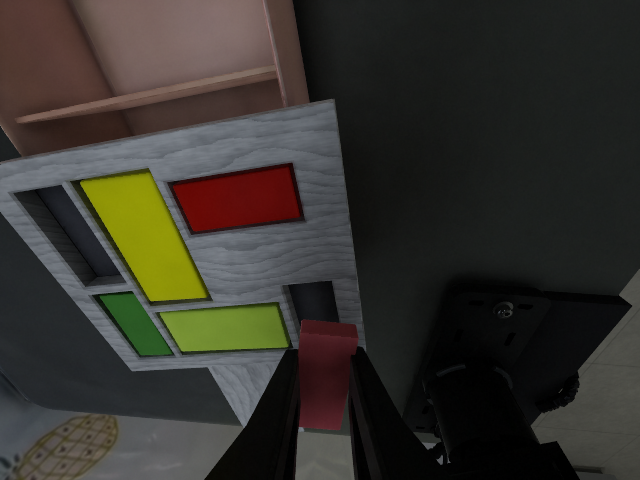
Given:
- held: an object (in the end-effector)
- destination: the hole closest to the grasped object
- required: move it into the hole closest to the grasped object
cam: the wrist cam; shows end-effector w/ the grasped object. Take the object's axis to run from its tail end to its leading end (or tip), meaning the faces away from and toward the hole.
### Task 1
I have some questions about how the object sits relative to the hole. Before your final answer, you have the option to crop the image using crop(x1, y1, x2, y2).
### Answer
crop(190, 230, 430, 470)
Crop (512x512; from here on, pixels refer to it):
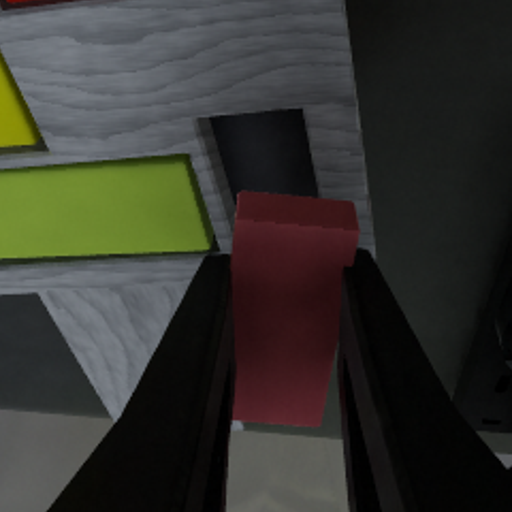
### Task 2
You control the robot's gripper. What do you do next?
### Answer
Tilt the object's tail end 3 degrees to the left and 11 degrees further from the camera, pivoting on its leading end. Roll it 16 degrees anticlockwise, as seen from its tail end. Move the object 4 mm to the left and 3 mm further from the camera. Then slide it straight in.
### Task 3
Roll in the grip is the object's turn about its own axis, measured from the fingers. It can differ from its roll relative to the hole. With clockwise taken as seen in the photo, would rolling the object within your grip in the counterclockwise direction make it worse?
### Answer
No
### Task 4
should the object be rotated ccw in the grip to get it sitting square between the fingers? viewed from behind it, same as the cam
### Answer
yes
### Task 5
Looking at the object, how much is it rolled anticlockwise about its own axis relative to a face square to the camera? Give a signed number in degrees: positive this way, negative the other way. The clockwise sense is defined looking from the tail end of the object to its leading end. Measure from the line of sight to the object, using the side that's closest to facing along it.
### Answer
-7
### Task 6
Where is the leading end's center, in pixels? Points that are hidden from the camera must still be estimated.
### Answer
(281, 296)
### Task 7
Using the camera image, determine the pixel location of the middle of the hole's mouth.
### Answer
(268, 197)
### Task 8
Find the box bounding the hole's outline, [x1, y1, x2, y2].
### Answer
[193, 108, 333, 269]
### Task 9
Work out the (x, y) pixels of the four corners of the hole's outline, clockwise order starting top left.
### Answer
(193, 118), (303, 108), (333, 263), (239, 269)
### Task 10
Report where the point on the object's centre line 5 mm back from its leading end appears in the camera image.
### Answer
(281, 320)
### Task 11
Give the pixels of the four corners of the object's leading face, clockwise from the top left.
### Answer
(238, 187), (355, 199), (318, 389), (217, 381)
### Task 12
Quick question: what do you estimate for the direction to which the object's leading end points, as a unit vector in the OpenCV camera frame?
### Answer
[0.00, -0.34, 0.94]
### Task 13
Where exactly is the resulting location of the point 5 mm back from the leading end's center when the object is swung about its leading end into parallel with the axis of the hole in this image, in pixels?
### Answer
(279, 323)
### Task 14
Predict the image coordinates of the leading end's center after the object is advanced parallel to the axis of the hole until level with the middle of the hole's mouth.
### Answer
(287, 188)
